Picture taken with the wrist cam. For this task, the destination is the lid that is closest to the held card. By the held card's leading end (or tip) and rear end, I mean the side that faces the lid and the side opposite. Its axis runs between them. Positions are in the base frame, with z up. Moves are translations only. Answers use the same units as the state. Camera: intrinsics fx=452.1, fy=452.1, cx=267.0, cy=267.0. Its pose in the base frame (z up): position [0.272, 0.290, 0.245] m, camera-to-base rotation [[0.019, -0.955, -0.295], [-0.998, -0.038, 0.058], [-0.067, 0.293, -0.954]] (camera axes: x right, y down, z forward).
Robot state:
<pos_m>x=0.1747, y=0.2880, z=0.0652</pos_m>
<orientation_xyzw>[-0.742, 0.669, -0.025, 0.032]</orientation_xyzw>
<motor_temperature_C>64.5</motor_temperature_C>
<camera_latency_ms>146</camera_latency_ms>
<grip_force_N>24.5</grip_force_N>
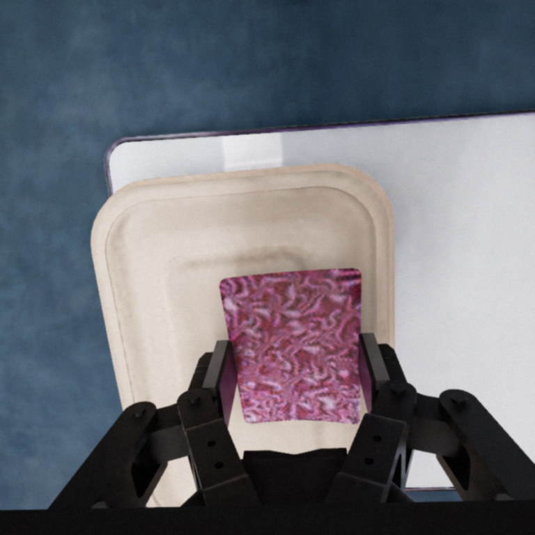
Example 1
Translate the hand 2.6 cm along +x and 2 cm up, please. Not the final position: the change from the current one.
x=0.0260, y=0.0000, z=0.0200
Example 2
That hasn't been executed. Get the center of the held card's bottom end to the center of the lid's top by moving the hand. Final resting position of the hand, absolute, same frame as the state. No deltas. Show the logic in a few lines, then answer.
Now at x=0.1747, y=0.2880, z=0.0652
Move by x=-0.0210, y=0.0234, z=-0.0110
x: 0.1747 - 0.0210 = 0.1537
y: 0.2880 + 0.0234 = 0.3114
z: 0.0652 - 0.0110 = 0.0542
Final answer: x=0.1537, y=0.3114, z=0.0542
